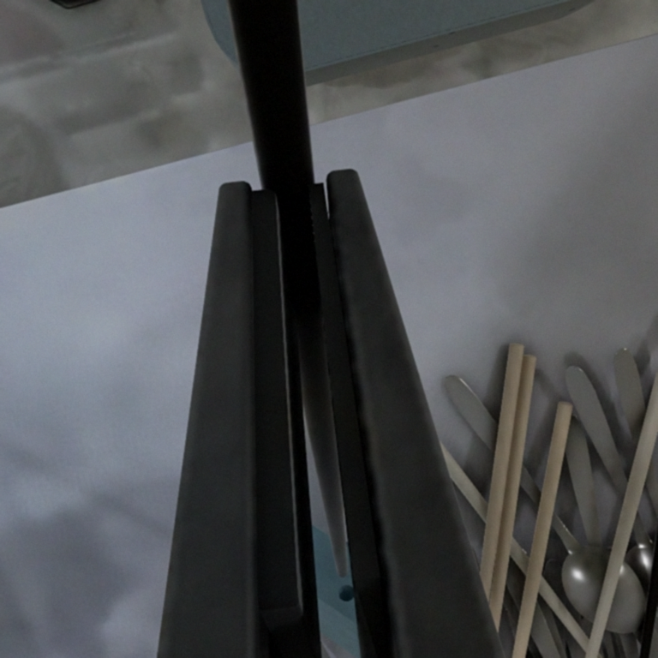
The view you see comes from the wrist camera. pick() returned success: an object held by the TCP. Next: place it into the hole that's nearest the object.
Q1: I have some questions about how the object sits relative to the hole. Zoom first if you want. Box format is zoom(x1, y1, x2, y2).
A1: zoom(290, 490, 410, 610)
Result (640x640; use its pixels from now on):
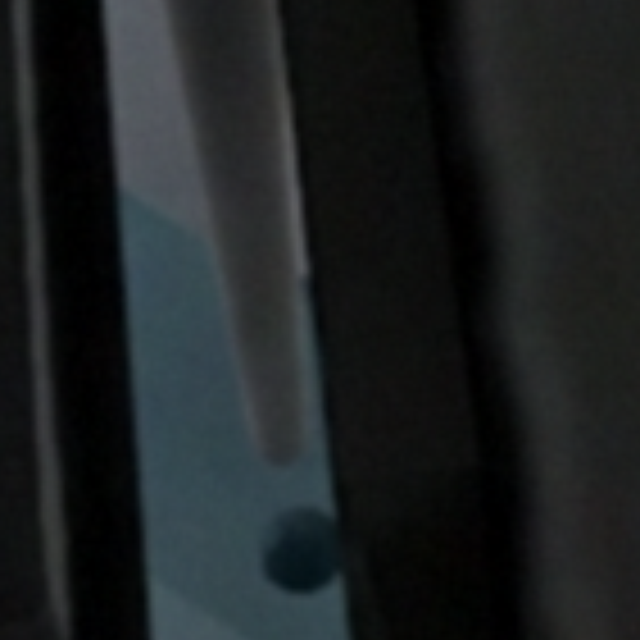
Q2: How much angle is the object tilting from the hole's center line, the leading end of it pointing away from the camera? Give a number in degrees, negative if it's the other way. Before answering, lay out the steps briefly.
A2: If it were straight, the object would be seen about 27° from end-on
It's seen about 13° from end-on
Its tail end leans 27 - 13 = 14° towards the camera, so its leading end points away from the camera
=> 14
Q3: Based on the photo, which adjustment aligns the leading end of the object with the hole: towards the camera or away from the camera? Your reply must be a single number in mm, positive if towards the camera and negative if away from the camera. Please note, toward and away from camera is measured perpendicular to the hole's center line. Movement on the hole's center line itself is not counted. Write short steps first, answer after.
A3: Leading end at [281, 439], hole at [301, 549]
Gap along the axis ≈ 19.1 mm
Pushed straight in, it lands at [296, 551]
Its miss has a component of 1.1 px towards the camera
Scale that way ≈ 12.11 px/mm
Offset = 1.1 / 12.11 = 0.1 mm
=> -0.1
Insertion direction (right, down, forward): [0.08, 0.75, 0.66]
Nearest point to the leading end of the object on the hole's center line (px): [287, 437]
